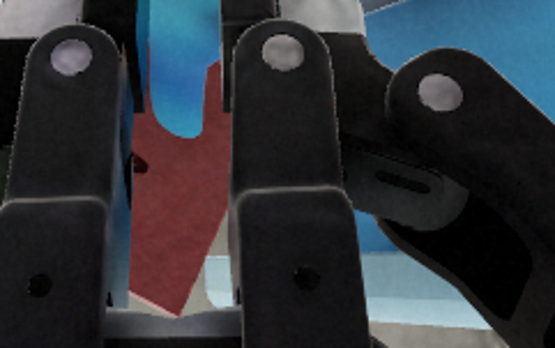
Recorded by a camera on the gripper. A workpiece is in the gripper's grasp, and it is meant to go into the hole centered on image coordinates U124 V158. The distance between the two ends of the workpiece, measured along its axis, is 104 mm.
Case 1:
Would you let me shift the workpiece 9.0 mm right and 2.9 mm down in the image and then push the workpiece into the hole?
No. That move goes the wrong way. Swing the workpiece's back end 8° right and 11° down in the image, pivoting on its leading end. Shift the workpiece 9.0 mm left and 2.9 mm down in the image. Then slide it straight in.

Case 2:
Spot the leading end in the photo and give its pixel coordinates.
(177, 131)

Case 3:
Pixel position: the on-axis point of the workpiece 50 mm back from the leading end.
(178, 42)

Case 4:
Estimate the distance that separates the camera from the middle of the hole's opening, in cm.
26.6 cm

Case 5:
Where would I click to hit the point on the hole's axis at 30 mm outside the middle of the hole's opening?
(137, 143)

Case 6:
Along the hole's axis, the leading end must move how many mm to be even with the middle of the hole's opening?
Hard to tell from nearly end-on: roughly 26 to 54 mm. A look from the side would settle it.

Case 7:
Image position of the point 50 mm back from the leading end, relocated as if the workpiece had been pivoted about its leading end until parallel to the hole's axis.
(217, 94)

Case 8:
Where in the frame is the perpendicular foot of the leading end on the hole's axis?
(137, 143)

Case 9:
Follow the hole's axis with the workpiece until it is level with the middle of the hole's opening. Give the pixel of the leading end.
(160, 147)
